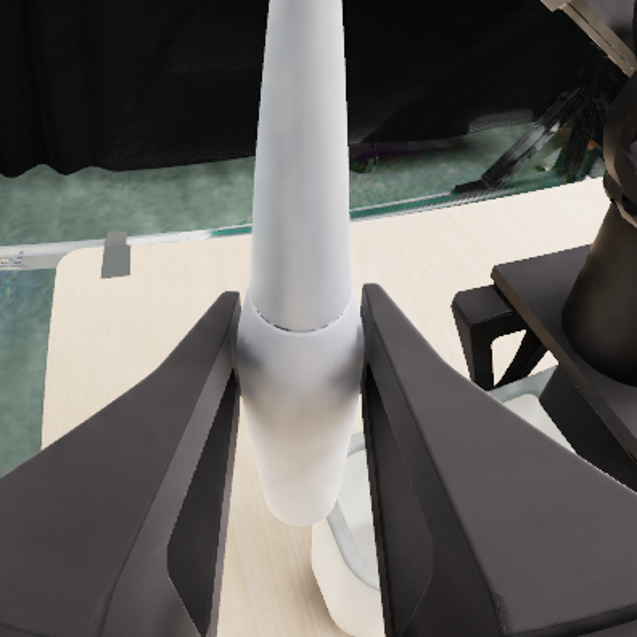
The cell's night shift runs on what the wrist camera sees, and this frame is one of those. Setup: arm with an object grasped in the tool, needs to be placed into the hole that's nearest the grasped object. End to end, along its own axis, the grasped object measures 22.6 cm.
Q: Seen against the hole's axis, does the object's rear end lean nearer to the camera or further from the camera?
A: Nearer
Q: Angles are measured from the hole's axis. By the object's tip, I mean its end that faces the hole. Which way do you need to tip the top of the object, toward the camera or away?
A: away
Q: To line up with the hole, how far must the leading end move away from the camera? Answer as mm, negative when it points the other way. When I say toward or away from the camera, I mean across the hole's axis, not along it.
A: +9.0
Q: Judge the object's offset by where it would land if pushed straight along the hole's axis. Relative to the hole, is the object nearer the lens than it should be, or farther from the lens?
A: Nearer
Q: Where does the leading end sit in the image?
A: (300, 495)
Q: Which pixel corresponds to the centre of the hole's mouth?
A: (382, 511)
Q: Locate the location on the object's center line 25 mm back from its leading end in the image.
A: (300, 479)
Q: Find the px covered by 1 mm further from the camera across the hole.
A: 2.2
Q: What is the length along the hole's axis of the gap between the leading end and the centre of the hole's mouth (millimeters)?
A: 23.2
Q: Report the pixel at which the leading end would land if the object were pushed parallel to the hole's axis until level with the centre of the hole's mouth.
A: (299, 518)
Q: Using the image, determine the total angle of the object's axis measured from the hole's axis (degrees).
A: 12.3
